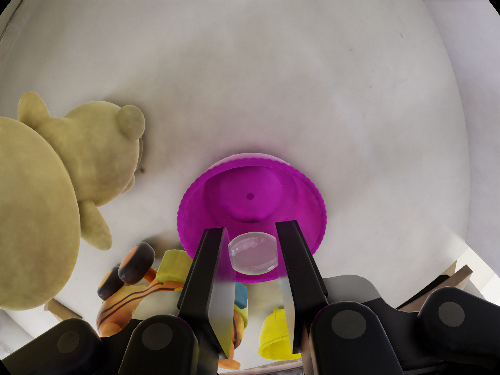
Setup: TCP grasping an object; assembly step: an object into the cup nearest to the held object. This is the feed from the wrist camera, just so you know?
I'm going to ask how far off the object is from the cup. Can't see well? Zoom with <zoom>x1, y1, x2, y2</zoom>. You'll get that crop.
<zoom>120, 85, 410, 375</zoom>
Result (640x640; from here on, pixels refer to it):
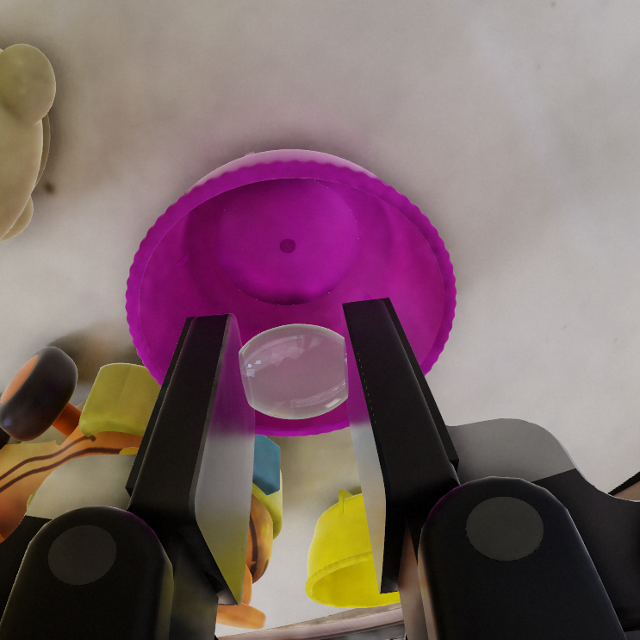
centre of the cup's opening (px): (293, 329)
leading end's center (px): (296, 362)
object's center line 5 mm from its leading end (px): (297, 385)
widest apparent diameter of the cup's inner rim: 308 px
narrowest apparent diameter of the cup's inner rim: 251 px
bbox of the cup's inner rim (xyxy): [138, 179, 445, 431]
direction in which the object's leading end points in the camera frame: [-0.02, -0.48, 0.88]
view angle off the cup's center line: 37°
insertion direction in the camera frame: [-0.03, -0.41, 0.91]
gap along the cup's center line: 8.2 mm
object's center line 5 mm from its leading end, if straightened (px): (297, 383)
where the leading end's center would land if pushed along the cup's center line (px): (293, 331)
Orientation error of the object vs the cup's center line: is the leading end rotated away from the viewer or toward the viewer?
toward
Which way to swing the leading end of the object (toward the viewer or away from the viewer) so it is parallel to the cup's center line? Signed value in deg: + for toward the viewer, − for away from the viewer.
-5
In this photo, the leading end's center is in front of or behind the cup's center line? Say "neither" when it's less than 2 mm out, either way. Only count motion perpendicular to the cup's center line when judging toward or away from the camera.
neither
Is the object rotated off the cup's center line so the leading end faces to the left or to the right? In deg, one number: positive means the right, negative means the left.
1
